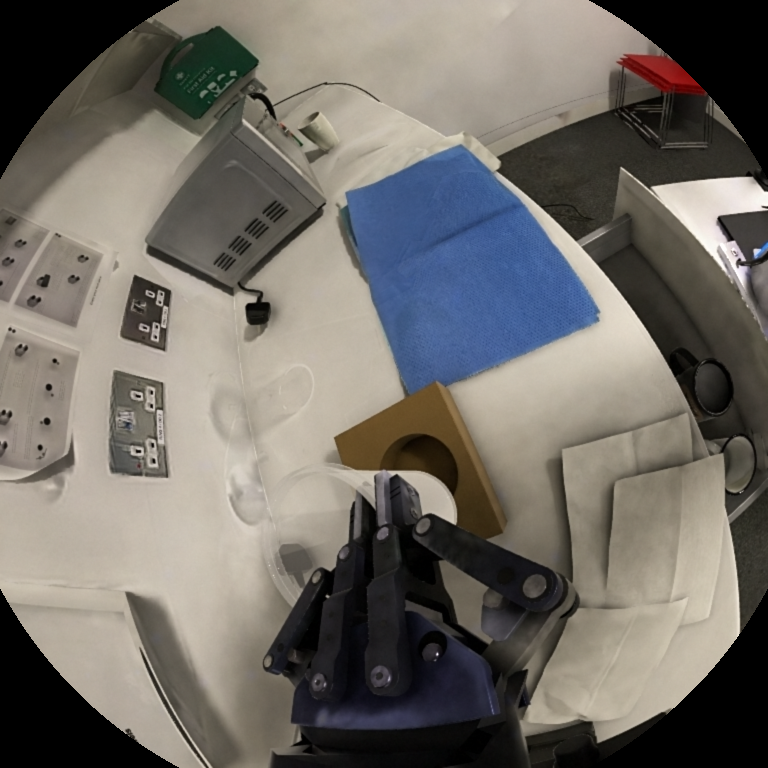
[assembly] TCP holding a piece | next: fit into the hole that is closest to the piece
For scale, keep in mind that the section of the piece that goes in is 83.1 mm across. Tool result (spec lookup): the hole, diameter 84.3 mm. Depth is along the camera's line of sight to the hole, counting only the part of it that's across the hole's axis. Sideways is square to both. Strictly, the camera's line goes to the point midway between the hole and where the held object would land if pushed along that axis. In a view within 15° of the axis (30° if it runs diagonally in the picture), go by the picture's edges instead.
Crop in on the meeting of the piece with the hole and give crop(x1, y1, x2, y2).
crop(300, 360, 530, 590)
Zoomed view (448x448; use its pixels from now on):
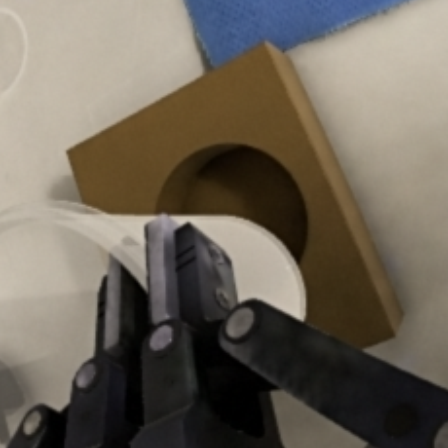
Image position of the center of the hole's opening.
[227, 225]
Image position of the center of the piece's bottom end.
[222, 299]
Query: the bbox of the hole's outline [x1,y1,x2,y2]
[154, 143, 307, 305]
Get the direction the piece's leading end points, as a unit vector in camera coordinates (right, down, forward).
[0.47, 0.20, 0.86]
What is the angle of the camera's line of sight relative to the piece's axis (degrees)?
25°
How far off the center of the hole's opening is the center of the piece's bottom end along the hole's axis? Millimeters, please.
Unclear from this far: roughly 18 to 49 mm. A closer look would help.
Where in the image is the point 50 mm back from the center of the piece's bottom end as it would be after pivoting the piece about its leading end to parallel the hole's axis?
[172, 322]
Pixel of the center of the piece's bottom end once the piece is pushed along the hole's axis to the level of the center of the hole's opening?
[243, 289]
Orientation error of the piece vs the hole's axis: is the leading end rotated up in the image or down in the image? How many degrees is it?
up, 1°
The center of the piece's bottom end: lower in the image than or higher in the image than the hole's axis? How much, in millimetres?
lower, 34.1 mm
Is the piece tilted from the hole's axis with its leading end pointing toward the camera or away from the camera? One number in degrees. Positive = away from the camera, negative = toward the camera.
0
